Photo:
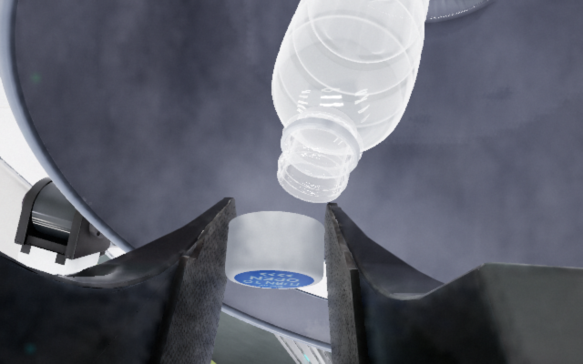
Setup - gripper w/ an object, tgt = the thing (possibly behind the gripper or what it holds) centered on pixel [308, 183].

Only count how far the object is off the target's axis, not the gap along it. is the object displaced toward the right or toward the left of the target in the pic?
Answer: toward the left

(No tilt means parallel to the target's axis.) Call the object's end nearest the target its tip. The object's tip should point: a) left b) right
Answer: b

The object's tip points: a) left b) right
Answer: a

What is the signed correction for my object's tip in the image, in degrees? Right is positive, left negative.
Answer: 15°

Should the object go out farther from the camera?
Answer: Yes

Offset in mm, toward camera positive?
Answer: 6 mm

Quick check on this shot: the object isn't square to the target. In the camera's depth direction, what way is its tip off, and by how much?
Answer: Toward the camera, 9°
